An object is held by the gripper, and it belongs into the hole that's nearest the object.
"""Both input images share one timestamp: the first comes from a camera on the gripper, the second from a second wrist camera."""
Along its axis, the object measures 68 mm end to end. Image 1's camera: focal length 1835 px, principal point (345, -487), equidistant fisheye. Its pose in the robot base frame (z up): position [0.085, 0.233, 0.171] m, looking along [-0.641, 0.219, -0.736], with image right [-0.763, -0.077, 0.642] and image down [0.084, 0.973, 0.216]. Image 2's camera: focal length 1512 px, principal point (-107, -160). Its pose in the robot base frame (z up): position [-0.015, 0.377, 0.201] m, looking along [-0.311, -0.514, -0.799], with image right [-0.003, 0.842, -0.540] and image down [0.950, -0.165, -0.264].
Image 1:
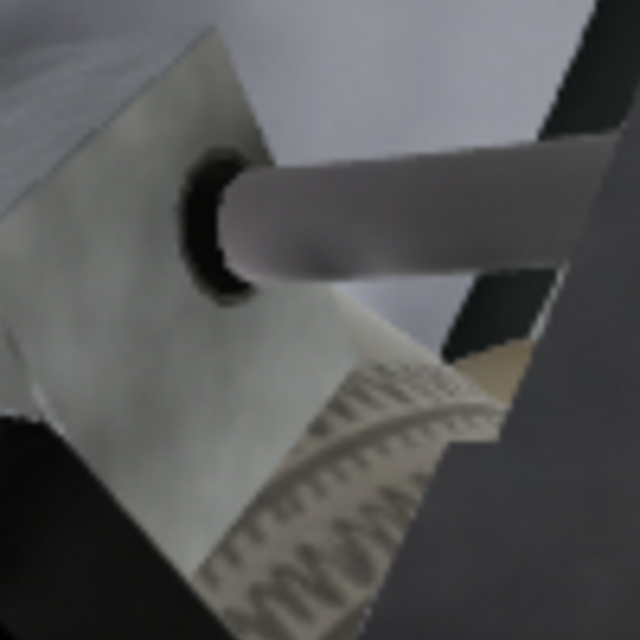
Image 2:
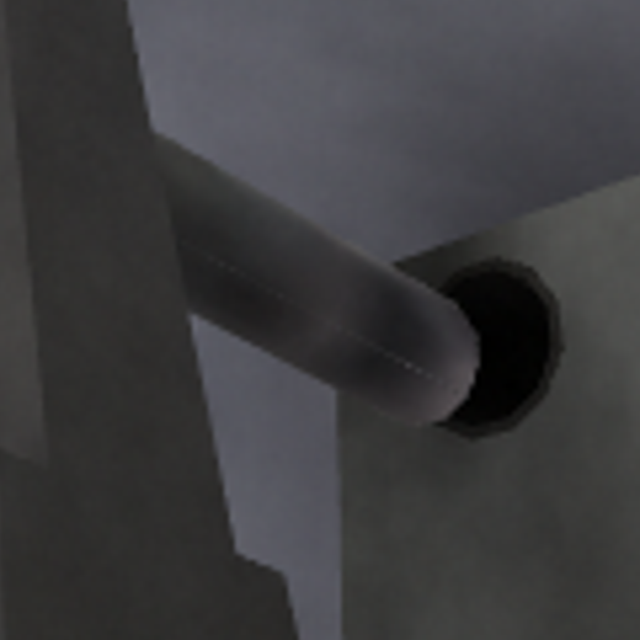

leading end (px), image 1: (246, 227)
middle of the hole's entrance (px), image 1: (227, 226)
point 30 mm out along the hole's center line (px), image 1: (482, 205)
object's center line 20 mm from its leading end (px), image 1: (421, 215)
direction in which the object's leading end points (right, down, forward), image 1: [-0.84, 0.26, 0.47]
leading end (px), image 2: (431, 365)
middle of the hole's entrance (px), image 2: (483, 345)
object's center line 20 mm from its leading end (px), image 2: (272, 277)
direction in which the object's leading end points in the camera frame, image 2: [0.80, 0.49, 0.34]
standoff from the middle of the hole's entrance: 5.3 mm
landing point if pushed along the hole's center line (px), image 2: (471, 385)
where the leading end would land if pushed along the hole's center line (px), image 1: (205, 230)
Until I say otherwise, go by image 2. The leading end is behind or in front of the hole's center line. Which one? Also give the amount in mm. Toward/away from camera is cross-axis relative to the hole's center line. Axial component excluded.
0.6 mm in front
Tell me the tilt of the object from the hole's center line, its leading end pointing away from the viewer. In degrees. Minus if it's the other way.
0
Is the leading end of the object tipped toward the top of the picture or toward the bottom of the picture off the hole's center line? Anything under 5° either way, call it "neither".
neither
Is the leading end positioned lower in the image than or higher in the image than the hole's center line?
lower
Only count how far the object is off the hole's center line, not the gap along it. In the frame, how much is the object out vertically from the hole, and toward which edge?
3.8 mm, toward the bottom edge
